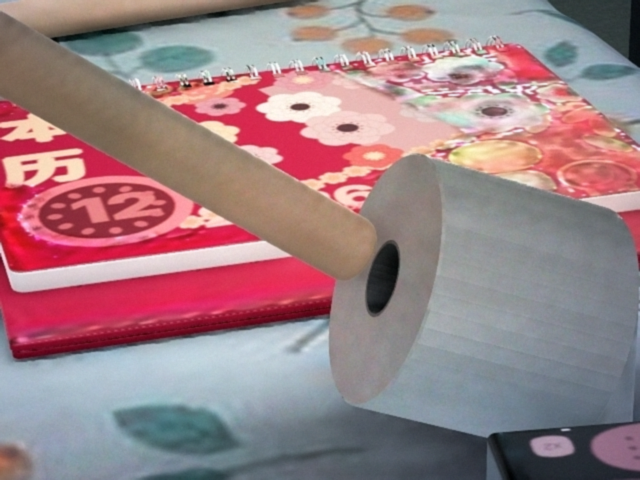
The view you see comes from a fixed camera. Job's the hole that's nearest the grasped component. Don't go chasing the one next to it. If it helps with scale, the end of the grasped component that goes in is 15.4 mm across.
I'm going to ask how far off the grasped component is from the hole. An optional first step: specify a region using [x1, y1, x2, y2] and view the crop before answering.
[170, 120, 520, 470]
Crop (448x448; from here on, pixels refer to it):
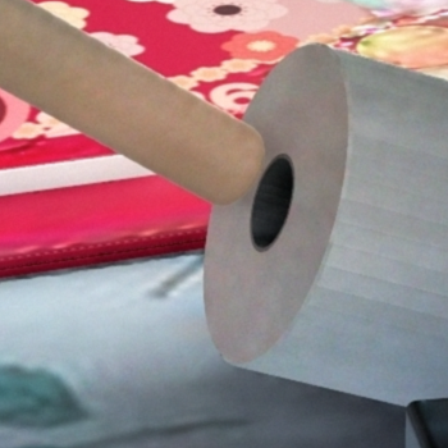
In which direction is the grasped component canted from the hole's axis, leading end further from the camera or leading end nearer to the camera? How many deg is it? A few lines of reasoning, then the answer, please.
If it were straight, the grasped component would be seen about 69° from end-on
It's seen about 63° from end-on
Its rear end leans 69 - 63 = 6° nearer to the camera, so its leading end points further from the camera
=> Further, 6°
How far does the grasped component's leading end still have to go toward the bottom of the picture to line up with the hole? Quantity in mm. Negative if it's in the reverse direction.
+3.7
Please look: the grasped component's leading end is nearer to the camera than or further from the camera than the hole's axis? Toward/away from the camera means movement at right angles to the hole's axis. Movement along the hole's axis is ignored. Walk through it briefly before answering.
Leading end at (250, 175), hole at (272, 202)
Gap along the axis ≈ 7.9 mm
Pushed straight in, it lands at (289, 186)
Its miss has a component of 12.7 px nearer to the camera
Scale that way ≈ 2.09 px/mm
Offset = 12.7 / 2.09 = 6.1 mm
=> Nearer
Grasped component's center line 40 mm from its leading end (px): (67, 73)
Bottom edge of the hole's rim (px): (260, 247)
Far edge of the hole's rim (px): (255, 198)
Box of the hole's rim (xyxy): [251, 158, 292, 247]
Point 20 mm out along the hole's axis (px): (171, 176)
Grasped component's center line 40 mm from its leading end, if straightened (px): (40, 119)
